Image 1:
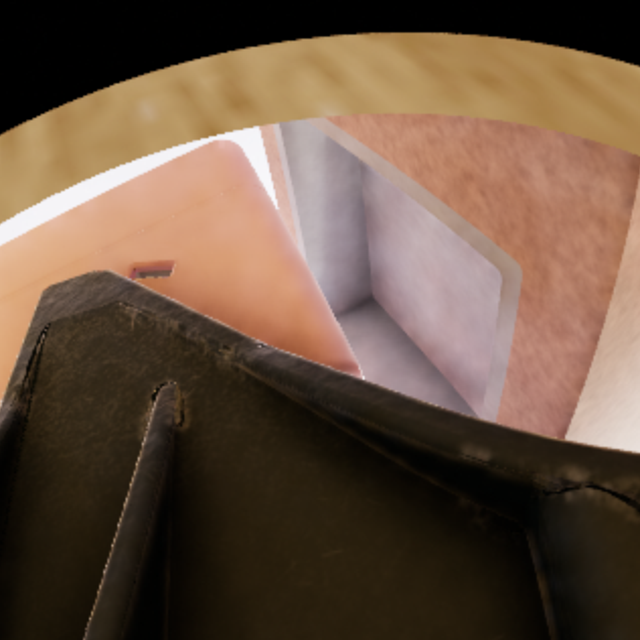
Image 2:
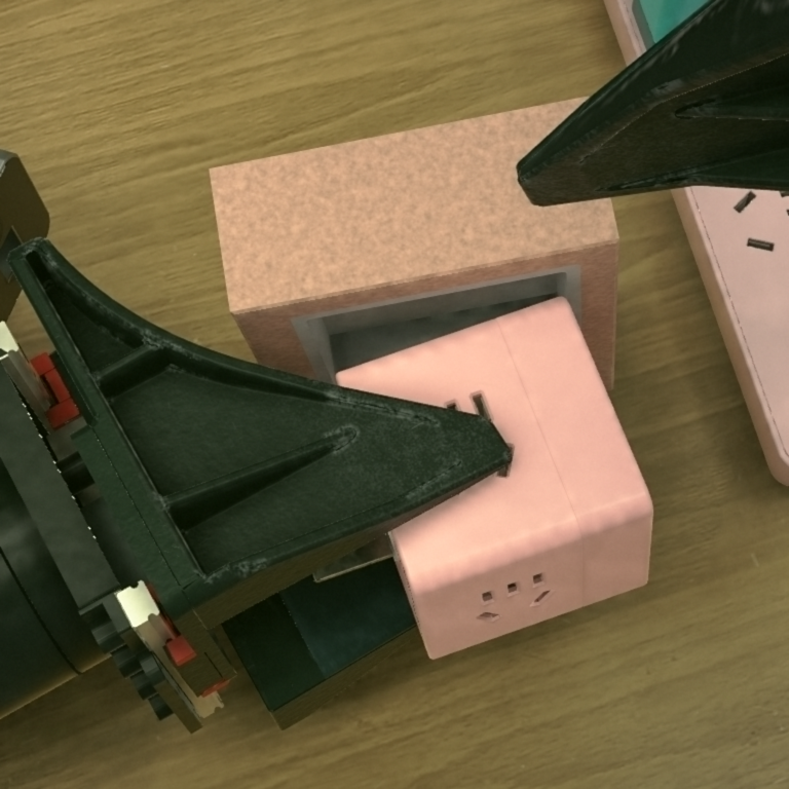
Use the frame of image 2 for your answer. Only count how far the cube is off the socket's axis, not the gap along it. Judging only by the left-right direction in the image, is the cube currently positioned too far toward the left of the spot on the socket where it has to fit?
No
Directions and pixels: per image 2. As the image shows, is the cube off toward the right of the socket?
Yes
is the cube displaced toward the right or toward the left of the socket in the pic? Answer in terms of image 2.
toward the right
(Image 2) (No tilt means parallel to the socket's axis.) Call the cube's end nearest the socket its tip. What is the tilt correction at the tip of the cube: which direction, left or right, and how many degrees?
Right, 10°
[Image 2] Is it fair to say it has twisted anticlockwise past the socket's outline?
No
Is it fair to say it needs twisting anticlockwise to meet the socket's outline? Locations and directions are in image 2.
Yes
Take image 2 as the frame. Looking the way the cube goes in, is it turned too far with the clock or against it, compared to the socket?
With it
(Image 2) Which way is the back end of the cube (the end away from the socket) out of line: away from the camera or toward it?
Toward it
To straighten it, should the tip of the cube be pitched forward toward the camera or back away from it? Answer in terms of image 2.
The tip should be pitched forward toward the camera.
